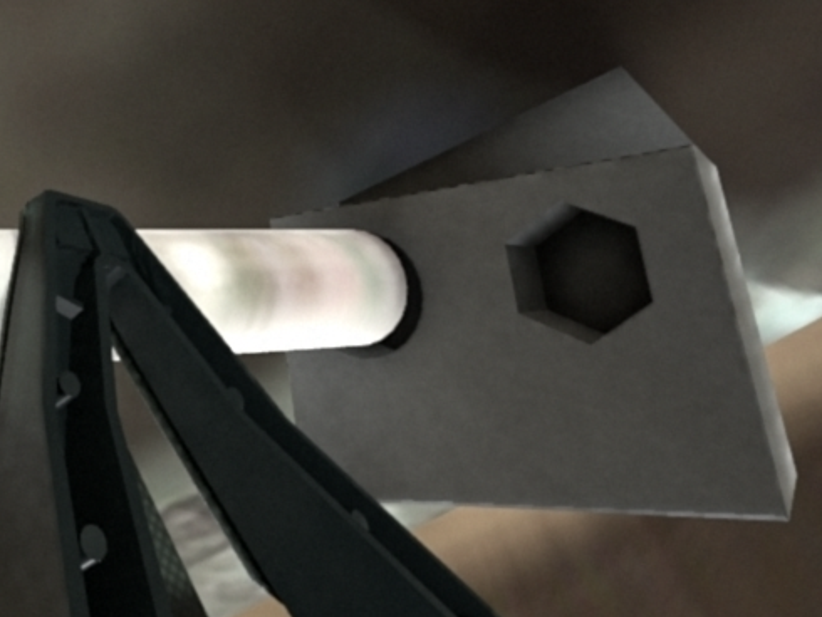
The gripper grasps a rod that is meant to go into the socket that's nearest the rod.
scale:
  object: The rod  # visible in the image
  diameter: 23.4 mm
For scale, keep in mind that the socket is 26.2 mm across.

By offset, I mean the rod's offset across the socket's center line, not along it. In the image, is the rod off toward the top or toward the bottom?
Top
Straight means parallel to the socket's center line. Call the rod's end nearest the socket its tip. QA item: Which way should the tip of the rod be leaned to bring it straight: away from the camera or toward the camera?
The tip should be leaned 3° away from the camera.
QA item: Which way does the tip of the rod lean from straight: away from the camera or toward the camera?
The tip leans 3° toward the camera.
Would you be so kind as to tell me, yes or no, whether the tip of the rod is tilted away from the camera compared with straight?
No
